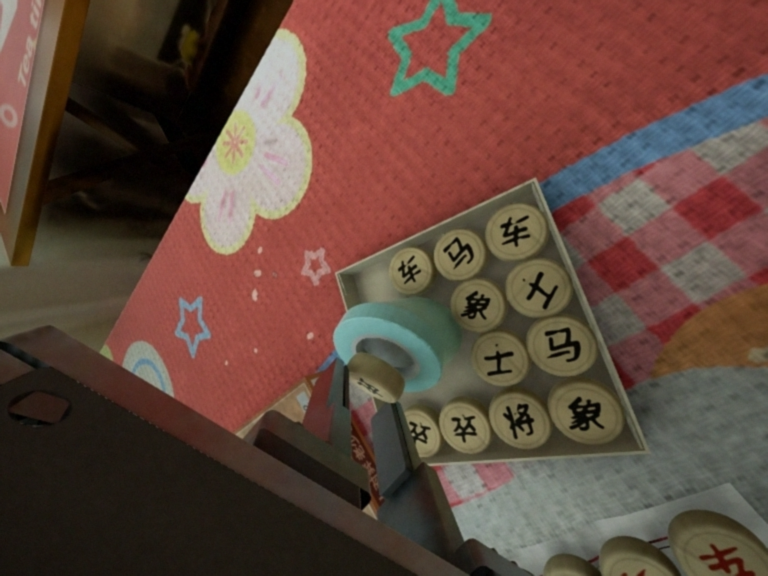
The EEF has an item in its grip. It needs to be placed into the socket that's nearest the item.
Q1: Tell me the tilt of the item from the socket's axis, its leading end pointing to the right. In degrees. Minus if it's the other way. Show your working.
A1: Leading end at (380,367)
10 mm back along its center line: (370,386)
If it were straight, that would be at (373,385)
The difference has a component of 2.4 px to the left
At about 2.21 px/mm, that's 2.4 / 2.21 = 1.1 mm
Its tail end leans asin(1.1 / 10) = 6° that way, so its leading end points to the right
So: 6
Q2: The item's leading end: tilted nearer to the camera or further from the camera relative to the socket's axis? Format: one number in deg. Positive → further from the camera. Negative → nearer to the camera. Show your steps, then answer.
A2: Leading end at (380,367)
10 mm back along its center line: (370,386)
If it were straight, that would be at (373,385)
The difference has a component of 2.4 px further from the camera
At about 1.02 px/mm, that's 2.4 / 1.02 = 2.4 mm
Its tail end leans asin(2.4 / 10) = 14° that way, so its leading end points nearer to the camera
So: -14
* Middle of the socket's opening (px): (384,358)
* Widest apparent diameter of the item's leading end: 58 px
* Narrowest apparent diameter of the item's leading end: 16 px
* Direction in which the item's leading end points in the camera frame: [0.48, -0.73, 0.49]
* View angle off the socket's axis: 58 degrees
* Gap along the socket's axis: 5.2 mm
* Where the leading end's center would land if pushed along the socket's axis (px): (384,358)
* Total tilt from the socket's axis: 15 degrees
